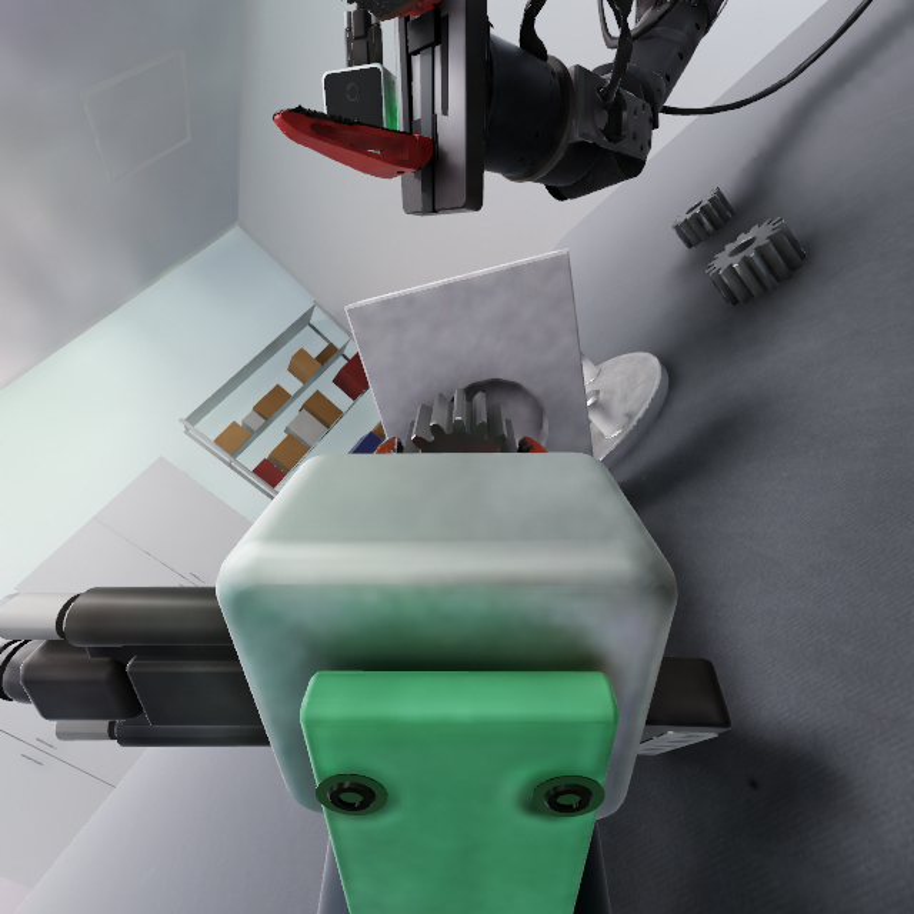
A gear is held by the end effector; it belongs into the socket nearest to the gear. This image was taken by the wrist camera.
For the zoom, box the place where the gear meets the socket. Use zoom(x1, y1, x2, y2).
zoom(360, 280, 640, 560)
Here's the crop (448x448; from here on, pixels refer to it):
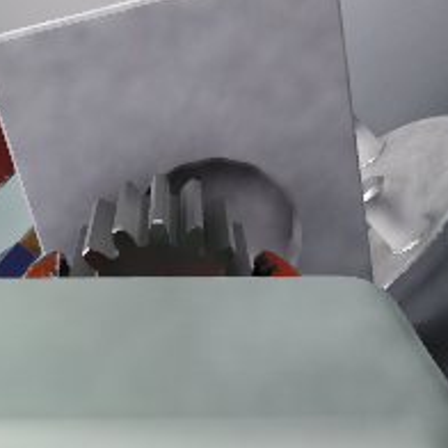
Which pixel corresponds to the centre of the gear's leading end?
(162, 250)
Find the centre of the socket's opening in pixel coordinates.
(215, 242)
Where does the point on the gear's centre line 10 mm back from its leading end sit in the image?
(161, 271)
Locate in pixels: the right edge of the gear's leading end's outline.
(246, 249)
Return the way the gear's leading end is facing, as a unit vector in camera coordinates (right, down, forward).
[0.02, -0.53, 0.85]
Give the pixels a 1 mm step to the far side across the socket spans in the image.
3.5
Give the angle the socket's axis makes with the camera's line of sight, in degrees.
20.8
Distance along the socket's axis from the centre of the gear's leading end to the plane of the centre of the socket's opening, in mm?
9 mm
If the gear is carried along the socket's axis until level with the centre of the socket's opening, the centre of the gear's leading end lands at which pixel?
(163, 239)
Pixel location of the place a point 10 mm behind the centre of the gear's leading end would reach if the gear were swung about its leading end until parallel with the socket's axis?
(160, 266)
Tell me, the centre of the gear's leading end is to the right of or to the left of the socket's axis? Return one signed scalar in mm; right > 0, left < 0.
-14
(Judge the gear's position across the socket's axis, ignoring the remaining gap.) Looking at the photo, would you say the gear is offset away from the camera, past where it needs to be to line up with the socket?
No
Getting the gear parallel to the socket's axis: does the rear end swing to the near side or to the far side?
Near side
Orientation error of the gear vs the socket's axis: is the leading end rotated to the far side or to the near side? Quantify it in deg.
8.0° to the near side
